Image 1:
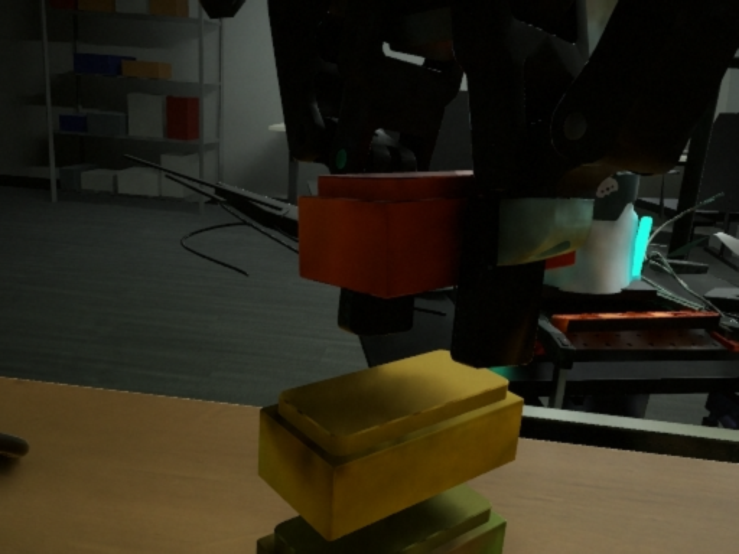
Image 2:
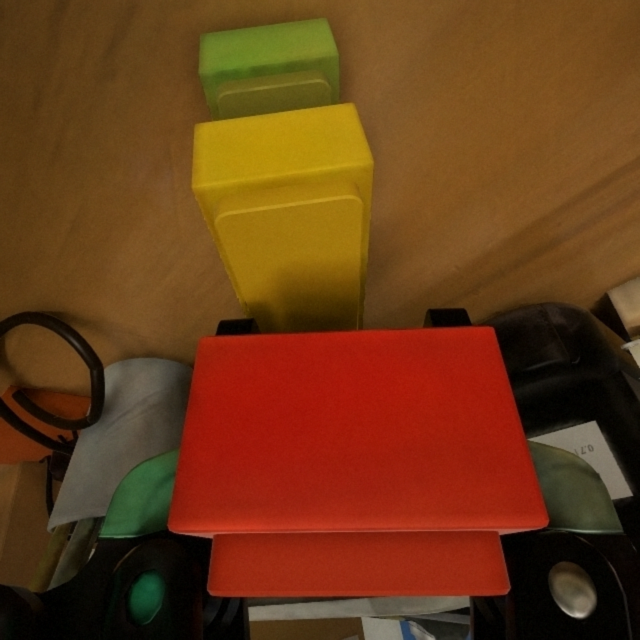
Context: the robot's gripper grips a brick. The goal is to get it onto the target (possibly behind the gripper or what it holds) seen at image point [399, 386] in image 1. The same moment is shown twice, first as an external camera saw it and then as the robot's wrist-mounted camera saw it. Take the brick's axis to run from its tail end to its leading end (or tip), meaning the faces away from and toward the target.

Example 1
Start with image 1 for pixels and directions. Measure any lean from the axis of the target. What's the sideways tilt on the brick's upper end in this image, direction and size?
Left, 5°
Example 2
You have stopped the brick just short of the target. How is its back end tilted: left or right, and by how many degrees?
Left, 5°
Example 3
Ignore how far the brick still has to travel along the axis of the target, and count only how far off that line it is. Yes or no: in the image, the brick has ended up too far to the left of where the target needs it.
No
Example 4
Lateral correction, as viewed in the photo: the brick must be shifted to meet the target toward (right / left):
Left
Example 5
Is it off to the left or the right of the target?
right
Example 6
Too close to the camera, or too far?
Too far.
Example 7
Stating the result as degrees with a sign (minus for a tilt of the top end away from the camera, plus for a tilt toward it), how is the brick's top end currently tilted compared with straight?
-5°
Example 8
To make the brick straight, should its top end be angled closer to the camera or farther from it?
It should be angled closer to the camera.
